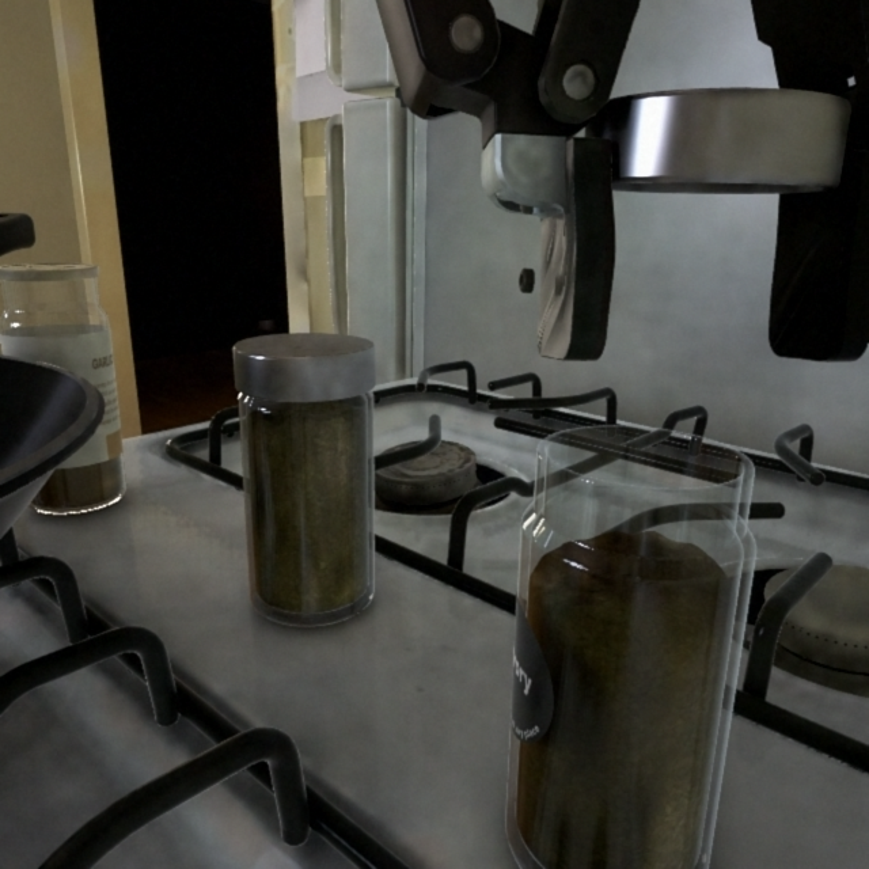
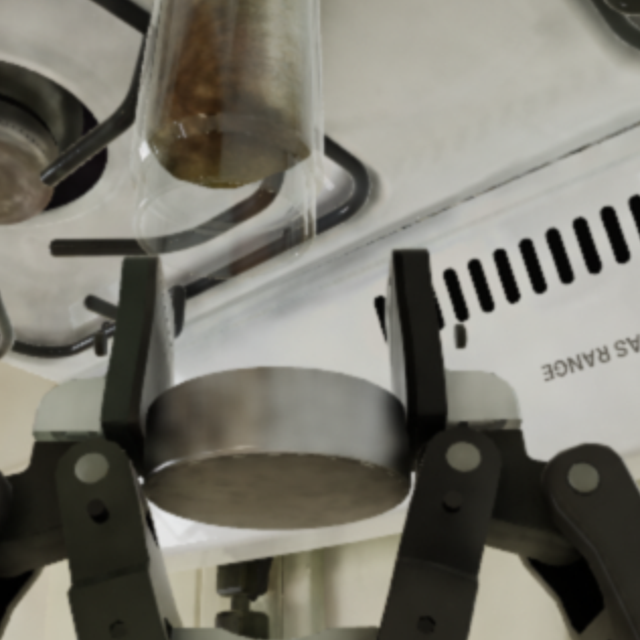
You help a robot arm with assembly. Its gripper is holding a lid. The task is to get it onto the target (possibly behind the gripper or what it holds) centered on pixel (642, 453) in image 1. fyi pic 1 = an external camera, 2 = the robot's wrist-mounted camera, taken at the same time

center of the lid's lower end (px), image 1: (703, 188)
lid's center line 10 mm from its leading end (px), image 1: (710, 131)
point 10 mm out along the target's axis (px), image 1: (647, 401)
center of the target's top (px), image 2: (223, 233)
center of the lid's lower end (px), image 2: (276, 420)
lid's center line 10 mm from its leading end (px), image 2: (276, 475)
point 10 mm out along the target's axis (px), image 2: (221, 273)
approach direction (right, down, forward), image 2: [0.00, -0.90, 0.44]
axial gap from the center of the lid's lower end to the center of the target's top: 47.2 mm
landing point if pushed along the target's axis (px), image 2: (278, 196)
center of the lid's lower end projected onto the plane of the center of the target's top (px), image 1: (675, 432)

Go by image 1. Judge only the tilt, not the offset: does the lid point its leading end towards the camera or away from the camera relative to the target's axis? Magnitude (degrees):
towards, 1°

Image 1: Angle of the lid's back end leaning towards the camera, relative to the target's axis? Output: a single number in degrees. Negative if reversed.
-1

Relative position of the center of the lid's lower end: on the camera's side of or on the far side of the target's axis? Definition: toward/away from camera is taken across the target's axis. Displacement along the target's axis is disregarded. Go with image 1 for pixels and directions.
far side

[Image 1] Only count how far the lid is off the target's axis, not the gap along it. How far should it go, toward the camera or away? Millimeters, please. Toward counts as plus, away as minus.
+16.6 mm

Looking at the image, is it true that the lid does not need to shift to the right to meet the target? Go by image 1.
Yes
